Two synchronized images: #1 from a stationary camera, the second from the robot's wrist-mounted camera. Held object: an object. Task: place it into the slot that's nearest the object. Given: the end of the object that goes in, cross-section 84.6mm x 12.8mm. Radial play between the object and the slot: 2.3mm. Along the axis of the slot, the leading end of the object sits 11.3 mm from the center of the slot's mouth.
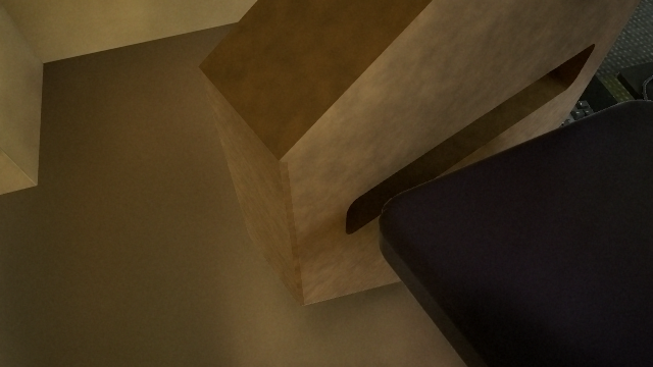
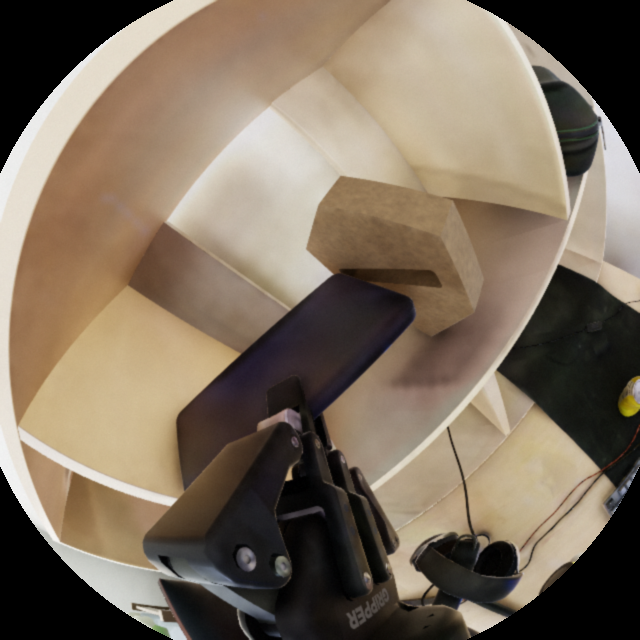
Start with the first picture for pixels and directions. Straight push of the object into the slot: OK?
Not yet. Swing the object's tail end 2 degrees toward the bottom of the picture and 18 degrees away from the viewer, pivoting on its leading end. Twist it 4 degrees anticlockwise, as seen from its tail end. Move the object 2.6 mm away from the viewer. Then slide it straight in.
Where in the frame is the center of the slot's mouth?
(479, 133)
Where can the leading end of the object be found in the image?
(512, 158)
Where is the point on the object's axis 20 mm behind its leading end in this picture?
(577, 207)
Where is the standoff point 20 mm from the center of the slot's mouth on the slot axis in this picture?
(540, 183)
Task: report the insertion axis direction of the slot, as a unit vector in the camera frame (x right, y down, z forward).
[-0.59, -0.66, 0.45]
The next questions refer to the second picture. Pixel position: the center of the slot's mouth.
(382, 275)
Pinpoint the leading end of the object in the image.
(373, 287)
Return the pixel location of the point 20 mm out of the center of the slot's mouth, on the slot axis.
(370, 299)
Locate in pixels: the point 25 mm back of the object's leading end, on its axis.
(347, 310)
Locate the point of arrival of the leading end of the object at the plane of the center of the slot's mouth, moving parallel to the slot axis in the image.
(379, 273)
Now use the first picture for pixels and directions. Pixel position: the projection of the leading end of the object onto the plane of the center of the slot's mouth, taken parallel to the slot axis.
(478, 130)
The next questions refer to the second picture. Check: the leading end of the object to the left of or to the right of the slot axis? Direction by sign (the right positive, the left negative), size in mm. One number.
-2.6
